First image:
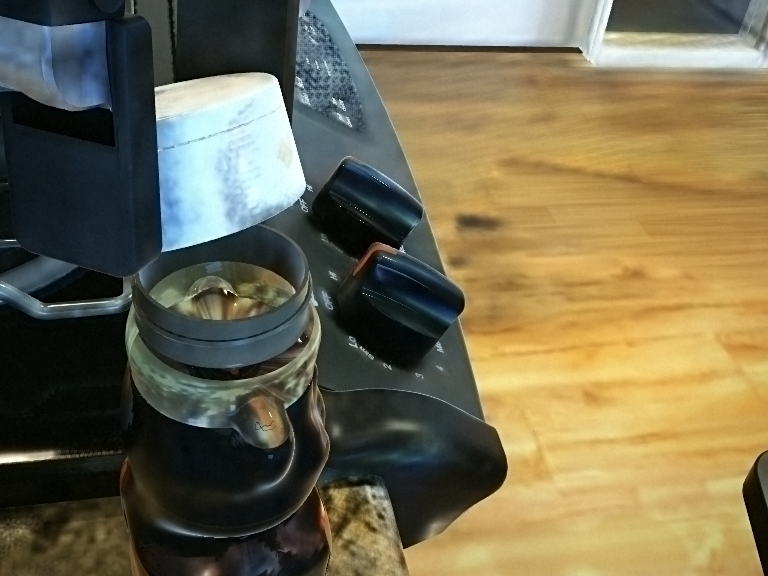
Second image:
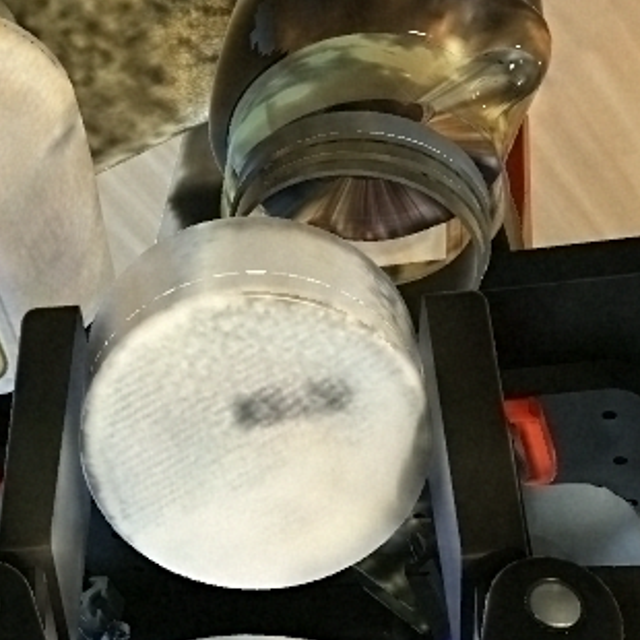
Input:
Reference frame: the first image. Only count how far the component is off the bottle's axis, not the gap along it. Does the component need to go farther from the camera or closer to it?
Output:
Farther from the camera, by 9.6 mm.

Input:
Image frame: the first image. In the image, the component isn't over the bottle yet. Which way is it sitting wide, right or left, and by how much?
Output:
Left, 5.9 mm

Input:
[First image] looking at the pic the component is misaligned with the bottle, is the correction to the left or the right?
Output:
to the right

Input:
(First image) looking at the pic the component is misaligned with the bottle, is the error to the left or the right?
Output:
to the left

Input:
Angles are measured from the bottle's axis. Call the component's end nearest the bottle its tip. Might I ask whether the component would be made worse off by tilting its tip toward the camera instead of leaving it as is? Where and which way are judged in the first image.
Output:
Yes

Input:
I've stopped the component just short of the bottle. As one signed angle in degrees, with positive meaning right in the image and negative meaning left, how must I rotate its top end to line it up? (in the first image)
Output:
13°
